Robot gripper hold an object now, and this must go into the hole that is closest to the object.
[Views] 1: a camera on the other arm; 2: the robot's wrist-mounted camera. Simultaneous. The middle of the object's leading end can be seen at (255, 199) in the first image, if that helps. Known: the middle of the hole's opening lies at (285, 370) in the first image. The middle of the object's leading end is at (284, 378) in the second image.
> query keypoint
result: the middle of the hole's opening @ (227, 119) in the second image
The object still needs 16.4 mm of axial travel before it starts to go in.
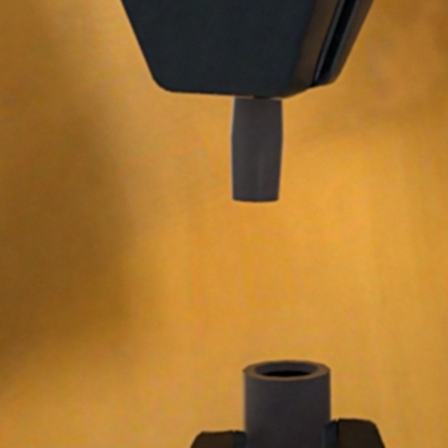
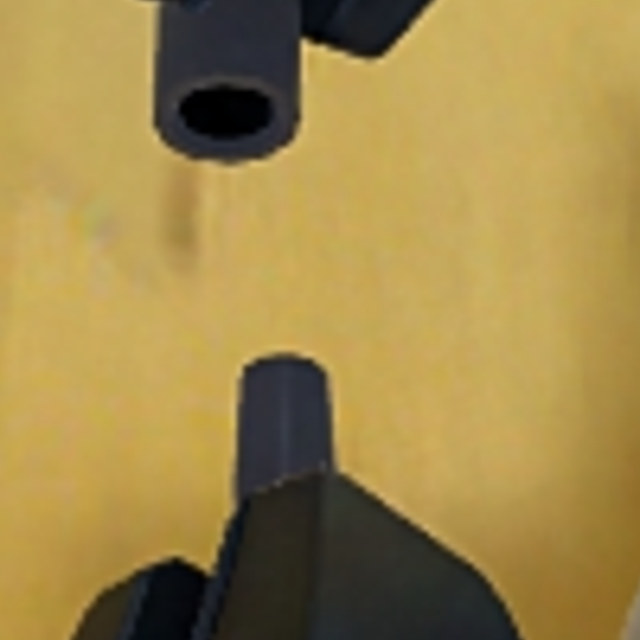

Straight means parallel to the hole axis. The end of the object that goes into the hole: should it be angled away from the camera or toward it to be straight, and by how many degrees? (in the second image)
Toward the camera, 4°
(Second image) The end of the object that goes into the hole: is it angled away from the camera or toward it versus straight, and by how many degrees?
Away from the camera, 4°
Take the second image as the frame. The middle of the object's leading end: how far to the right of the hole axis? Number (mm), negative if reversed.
3
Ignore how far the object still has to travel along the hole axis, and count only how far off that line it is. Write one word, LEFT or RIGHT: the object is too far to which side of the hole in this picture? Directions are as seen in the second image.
RIGHT
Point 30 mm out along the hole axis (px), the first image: (287, 60)
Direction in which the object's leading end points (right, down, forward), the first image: [-0.02, 1.00, -0.02]
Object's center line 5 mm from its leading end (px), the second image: (285, 465)
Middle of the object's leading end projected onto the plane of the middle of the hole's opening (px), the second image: (287, 119)
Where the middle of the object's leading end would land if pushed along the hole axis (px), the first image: (254, 373)
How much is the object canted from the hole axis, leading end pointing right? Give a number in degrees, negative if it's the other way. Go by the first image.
-1
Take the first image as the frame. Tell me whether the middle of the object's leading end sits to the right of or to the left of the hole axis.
Left
